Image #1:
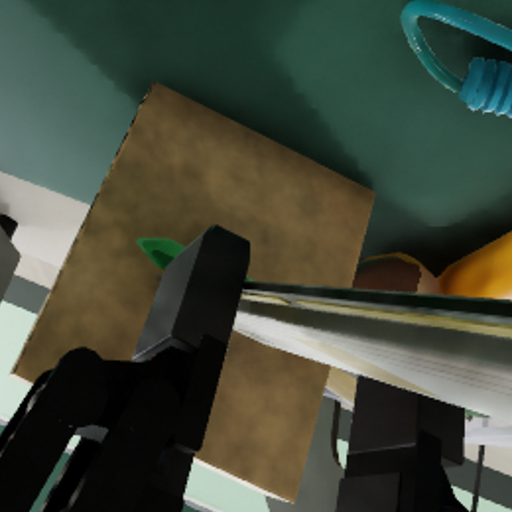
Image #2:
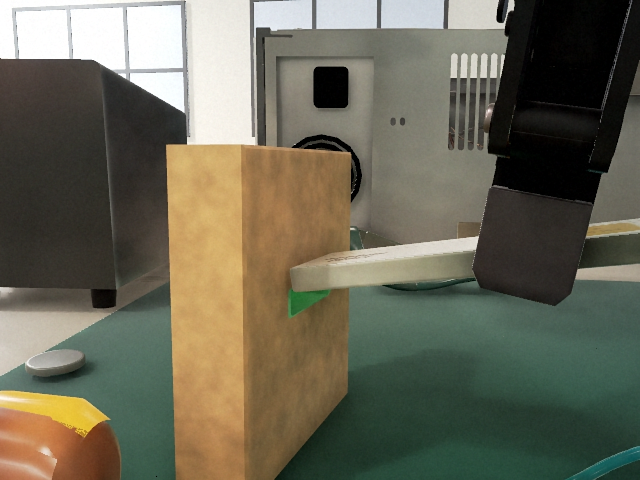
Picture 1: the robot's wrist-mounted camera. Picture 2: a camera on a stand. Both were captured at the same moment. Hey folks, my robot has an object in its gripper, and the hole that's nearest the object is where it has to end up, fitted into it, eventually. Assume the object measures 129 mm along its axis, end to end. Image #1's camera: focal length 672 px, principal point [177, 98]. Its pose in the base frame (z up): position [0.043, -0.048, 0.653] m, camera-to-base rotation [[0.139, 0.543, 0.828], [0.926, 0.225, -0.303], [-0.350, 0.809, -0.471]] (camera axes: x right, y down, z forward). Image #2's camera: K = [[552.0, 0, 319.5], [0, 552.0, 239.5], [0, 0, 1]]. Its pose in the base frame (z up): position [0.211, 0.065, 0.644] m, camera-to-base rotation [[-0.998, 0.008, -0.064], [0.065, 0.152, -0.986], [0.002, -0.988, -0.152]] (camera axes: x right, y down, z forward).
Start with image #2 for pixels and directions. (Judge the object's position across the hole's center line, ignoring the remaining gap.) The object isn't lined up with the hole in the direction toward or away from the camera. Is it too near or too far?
Too near
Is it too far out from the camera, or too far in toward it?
Too far in toward the camera, 6.7 mm.
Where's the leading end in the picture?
[316, 269]
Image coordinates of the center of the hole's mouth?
[314, 290]
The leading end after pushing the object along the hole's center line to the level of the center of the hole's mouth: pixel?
[307, 269]
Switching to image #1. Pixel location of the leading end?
[213, 305]
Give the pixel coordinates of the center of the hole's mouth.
[200, 270]
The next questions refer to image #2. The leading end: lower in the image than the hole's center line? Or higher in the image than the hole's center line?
Higher
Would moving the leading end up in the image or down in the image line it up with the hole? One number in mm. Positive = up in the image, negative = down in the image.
-5.5
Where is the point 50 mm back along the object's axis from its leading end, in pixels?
[516, 249]
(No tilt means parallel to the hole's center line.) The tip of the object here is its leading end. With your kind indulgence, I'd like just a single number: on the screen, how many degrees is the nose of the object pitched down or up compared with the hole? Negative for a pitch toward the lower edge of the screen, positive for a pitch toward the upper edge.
-9°
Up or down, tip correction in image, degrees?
Up 9°
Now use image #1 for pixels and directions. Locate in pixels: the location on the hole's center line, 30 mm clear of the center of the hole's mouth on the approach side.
[244, 246]
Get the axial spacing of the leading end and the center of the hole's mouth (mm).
2.5 mm
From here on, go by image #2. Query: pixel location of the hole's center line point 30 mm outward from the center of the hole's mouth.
[423, 300]
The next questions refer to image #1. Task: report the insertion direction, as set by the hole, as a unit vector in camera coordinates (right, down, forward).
[-0.27, 0.40, 0.88]
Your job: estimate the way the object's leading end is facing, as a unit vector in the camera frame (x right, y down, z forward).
[-0.23, 0.23, 0.94]
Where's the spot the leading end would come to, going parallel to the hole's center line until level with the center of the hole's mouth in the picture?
[210, 306]
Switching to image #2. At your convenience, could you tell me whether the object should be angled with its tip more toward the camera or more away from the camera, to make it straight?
Toward
